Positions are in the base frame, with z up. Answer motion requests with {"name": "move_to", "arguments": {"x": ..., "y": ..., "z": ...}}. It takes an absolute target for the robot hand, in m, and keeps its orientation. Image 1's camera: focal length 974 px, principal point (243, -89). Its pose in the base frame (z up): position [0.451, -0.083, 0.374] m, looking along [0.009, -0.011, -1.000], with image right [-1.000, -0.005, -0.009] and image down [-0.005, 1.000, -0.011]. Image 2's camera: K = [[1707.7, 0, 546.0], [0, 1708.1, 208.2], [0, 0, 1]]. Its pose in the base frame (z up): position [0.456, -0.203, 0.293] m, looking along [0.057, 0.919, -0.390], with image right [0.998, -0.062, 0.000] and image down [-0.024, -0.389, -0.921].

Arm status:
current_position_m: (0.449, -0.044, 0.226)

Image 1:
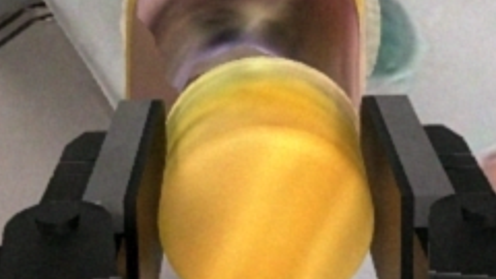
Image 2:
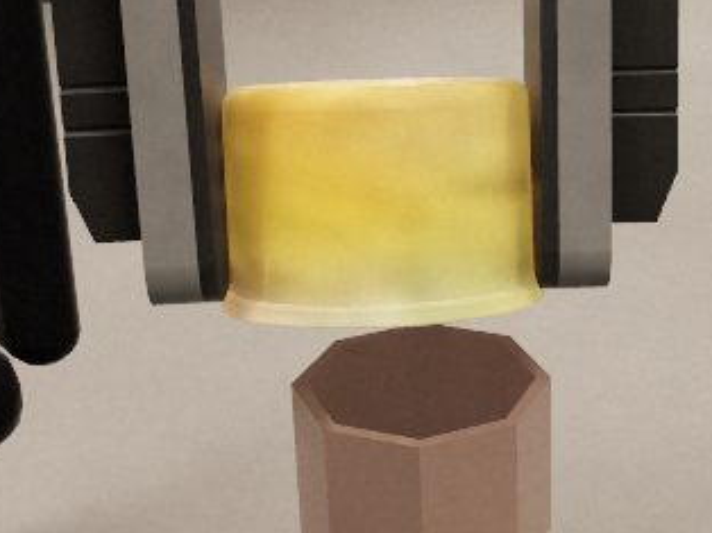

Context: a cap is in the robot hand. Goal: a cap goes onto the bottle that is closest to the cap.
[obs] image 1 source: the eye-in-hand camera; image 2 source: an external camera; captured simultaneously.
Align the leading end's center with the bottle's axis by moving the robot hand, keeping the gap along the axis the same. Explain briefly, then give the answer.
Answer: Now at (0.449, -0.044, 0.226)
Move by (0.004, 0.000, 0.000)
x: 0.449 + 0.004 = 0.453
y: -0.044 + 0.000 = -0.044
z: 0.226 + 0.000 = 0.226
=> {"name": "move_to", "arguments": {"x": 0.453, "y": -0.044, "z": 0.226}}
